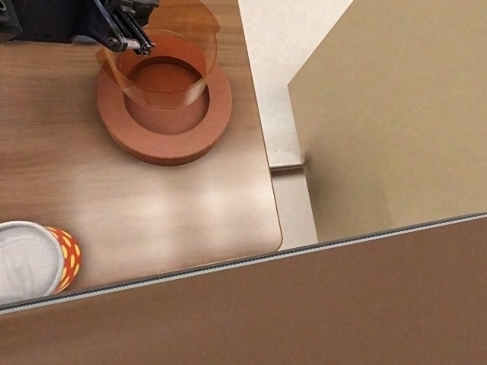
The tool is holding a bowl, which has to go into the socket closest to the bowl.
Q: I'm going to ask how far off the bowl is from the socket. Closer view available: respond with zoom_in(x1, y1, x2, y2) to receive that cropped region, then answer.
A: zoom_in(70, 20, 230, 180)
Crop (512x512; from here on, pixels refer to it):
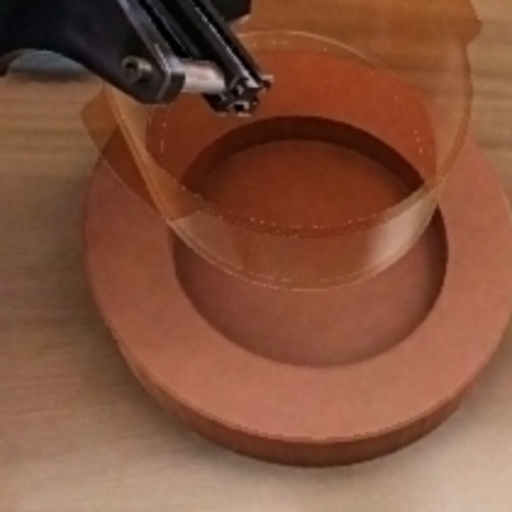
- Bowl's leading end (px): (296, 156)
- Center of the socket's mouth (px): (312, 238)
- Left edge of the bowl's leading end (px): (141, 143)
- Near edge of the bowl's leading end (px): (297, 292)
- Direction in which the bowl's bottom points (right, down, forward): [-0.25, 0.16, 0.96]
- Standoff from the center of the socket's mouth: 34.7 mm
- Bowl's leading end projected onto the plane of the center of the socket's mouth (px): (298, 218)
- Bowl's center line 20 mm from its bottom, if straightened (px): (295, 113)
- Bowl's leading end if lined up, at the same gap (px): (312, 179)
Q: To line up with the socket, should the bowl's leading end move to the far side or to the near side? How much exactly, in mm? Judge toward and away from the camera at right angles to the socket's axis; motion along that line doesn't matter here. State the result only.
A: 6.4 mm to the near side
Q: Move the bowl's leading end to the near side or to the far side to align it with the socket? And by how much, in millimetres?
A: 6.4 mm to the near side
